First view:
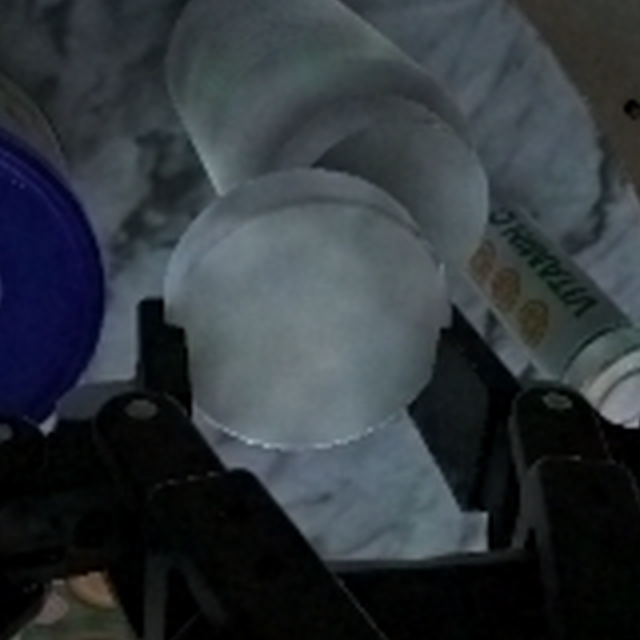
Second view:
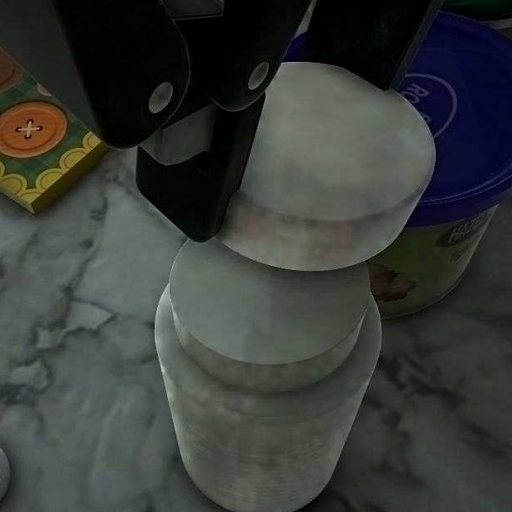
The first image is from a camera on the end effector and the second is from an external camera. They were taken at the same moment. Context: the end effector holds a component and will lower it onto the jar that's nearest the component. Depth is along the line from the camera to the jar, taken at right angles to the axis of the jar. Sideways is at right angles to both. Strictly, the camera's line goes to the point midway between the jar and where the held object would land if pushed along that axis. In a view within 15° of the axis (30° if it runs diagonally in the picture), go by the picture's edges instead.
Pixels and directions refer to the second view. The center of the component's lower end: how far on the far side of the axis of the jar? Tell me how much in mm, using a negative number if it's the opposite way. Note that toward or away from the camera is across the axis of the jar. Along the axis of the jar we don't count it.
20.1
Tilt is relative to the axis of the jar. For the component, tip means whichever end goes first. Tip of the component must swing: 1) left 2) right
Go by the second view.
2
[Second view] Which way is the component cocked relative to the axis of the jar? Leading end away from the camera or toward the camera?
Toward
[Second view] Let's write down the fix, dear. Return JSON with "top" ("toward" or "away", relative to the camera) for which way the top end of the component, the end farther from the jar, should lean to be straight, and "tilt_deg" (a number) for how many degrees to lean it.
{"top": "toward", "tilt_deg": 2}
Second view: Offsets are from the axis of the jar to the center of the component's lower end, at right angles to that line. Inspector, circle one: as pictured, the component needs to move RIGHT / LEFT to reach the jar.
Left
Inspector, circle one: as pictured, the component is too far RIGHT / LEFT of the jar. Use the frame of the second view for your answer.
Right
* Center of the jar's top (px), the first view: (389, 224)
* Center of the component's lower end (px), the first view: (299, 295)
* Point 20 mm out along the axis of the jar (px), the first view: (432, 282)
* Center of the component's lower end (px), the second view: (295, 184)
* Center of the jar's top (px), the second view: (266, 279)
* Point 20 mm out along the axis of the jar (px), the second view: (270, 216)
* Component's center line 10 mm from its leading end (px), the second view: (307, 148)
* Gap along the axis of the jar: 7.5 mm
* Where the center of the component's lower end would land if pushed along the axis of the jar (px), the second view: (292, 207)
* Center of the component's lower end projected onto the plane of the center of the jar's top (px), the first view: (288, 273)
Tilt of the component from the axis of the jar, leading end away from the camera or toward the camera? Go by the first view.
Away
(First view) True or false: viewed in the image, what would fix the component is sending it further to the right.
True
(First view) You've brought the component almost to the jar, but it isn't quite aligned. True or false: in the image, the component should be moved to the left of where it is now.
False
